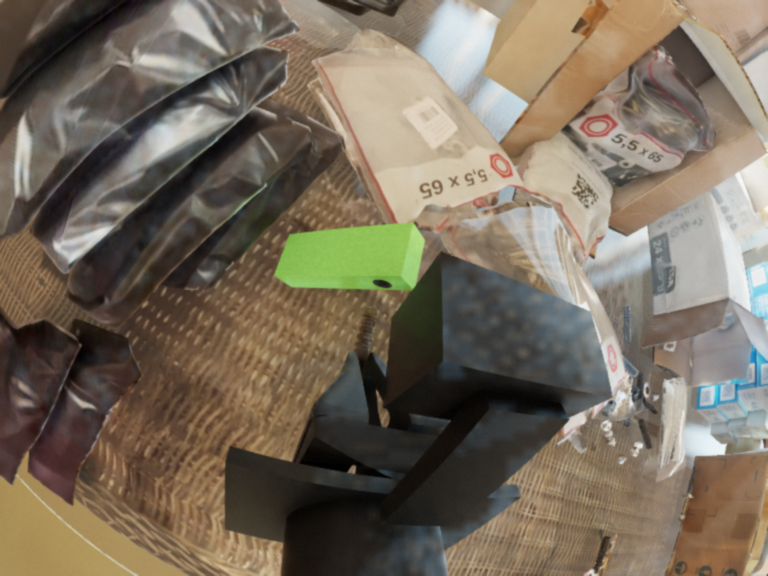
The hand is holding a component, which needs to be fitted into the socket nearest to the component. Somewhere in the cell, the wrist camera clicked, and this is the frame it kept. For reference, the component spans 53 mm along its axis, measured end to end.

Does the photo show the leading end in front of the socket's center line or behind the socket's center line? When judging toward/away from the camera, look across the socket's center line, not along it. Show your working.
Leading end at (371, 309), socket at (382, 283)
Gap along the axis ≈ 13.6 mm
Pushed straight in, it lands at (376, 288)
Its miss has a component of 5.6 px away from the viewer
Scale that way ≈ 0.59 px/mm
Offset = 5.6 / 0.59 = 9.5 mm
Answer: behind
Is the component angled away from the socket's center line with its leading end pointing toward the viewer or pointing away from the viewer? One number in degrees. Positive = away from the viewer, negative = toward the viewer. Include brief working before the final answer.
If it were straight, the component would be seen about 74° from end-on
It's seen about 79° from end-on
Its back end leans 79 - 74 = 5° away from the viewer, so its leading end points toward the viewer
Answer: -5
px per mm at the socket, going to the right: 1.7
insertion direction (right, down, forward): [0.22, -0.91, 0.35]
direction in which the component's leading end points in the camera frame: [0.23, -0.94, 0.26]
